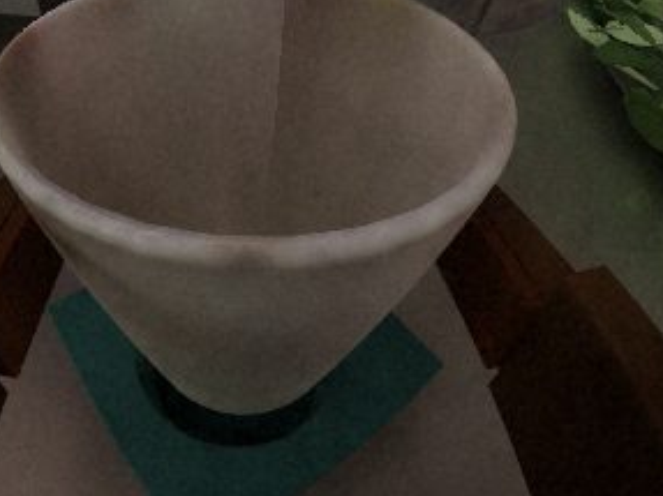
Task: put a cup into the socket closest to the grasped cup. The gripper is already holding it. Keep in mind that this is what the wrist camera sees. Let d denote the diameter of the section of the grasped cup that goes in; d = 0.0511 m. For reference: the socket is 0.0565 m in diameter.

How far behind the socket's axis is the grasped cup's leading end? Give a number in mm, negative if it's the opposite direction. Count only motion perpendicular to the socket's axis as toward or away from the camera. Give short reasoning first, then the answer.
Leading end at (243, 330), socket at (236, 347)
Gap along the axis ≈ 14.1 mm
Pushed straight in, it lands at (242, 346)
Its miss has a component of 0.8 px away from the viewer
Scale that way ≈ 3.36 px/mm
Offset = 0.8 / 3.36 = 0.2 mm
=> 0.2

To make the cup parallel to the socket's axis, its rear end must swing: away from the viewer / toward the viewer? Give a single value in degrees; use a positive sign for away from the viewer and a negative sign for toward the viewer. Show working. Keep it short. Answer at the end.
Leading end at (243, 330)
50 mm back along its center line: (247, 190)
If it were straight, that would be at (248, 219)
The difference has a component of 29.5 px away from the viewer
At about 5.47 px/mm, that's 29.5 / 5.47 = 5.4 mm
Its rear end leans asin(5.4 / 50) = 6° that way, so its leading end points toward the viewer
=> -6

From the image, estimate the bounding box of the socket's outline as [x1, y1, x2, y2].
[135, 259, 338, 446]

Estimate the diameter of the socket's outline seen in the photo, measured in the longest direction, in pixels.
204 px

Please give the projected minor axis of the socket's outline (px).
187 px

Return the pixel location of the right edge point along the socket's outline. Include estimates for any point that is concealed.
(338, 345)

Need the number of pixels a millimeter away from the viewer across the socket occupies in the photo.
3.4

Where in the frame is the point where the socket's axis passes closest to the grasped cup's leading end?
(236, 331)
